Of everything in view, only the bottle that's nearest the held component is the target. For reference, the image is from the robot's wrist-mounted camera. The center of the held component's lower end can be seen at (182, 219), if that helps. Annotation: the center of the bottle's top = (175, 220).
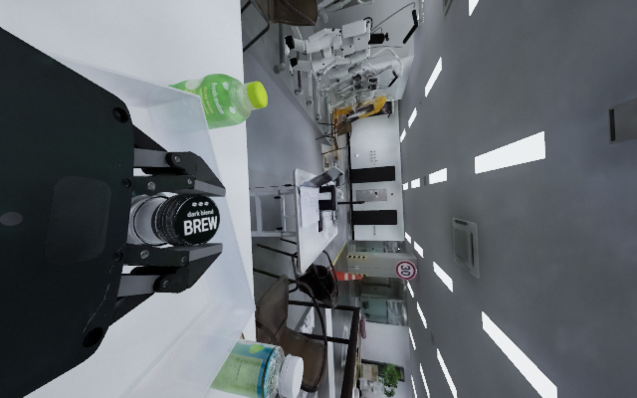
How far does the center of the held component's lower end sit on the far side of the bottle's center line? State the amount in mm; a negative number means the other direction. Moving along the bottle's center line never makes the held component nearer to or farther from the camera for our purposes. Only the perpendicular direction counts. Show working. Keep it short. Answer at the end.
Leading end at (182, 219), bottle at (175, 220)
Gap along the axis ≈ 9.8 mm
Pushed straight on, it lands at (172, 219)
Its miss has a component of 2.8 px toward the camera
Scale that way ≈ 1.29 px/mm
Offset = 2.8 / 1.29 = 2.2 mm
Final answer: -2.2
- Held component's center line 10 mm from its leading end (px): (192, 219)
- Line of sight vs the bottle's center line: 38°
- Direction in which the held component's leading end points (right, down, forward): [-0.95, 0.04, 0.31]
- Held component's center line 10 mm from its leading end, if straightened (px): (193, 219)
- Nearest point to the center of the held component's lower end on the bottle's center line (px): (185, 220)
